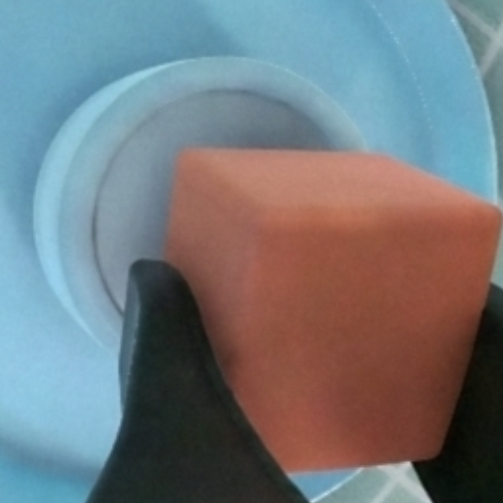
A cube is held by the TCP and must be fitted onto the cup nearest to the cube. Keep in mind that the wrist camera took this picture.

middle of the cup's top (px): [228, 228]
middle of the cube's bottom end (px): [271, 262]
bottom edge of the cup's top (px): [222, 397]
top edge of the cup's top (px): [226, 57]
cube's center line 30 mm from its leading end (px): [353, 345]
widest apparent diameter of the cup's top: 339 px
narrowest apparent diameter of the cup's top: 324 px
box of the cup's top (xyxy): [60, 59, 385, 394]
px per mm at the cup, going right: 6.0
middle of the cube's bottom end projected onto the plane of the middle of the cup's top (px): [258, 257]
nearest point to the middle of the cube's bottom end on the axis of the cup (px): [239, 232]

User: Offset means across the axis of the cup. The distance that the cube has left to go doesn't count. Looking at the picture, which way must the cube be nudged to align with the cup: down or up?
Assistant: Up

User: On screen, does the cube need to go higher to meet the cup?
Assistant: Yes

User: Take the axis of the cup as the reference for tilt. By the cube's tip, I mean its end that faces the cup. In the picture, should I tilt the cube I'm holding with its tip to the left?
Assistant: No

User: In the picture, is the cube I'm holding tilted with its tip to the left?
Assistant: Yes

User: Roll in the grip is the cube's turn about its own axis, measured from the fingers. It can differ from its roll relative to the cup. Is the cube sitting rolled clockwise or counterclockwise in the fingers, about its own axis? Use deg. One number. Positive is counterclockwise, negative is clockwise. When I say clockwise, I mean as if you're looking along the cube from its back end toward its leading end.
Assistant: -5

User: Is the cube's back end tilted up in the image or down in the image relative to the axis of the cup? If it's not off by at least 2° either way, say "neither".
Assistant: down

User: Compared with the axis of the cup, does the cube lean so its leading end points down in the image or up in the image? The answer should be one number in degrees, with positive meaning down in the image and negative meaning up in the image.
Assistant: -14
